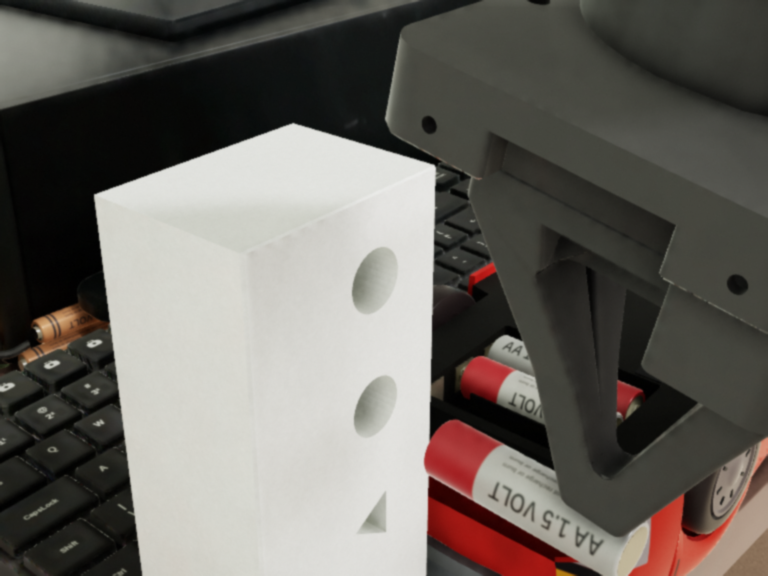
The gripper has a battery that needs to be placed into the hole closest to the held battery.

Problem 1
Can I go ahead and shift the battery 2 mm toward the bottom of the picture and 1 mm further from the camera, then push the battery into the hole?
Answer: No. That move goes the wrong way. Swing the battery's rear end 3 degrees toward the top of the picture and 2 degrees nearer to the camera, pivoting on its leading end. Shift the battery 2 mm toward the top of the picture and 1 mm further from the camera. Then push it straight in.
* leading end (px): (437, 444)
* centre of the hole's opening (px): (375, 406)
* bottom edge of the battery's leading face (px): (423, 470)
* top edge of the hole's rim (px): (390, 376)
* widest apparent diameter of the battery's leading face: 59 px
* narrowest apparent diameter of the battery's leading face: 27 px
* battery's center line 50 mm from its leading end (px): (632, 552)
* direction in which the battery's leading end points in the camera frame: [-0.76, -0.36, 0.55]

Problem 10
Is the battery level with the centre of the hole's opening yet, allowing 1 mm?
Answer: no
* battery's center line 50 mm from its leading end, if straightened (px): (636, 538)
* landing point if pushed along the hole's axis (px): (371, 412)
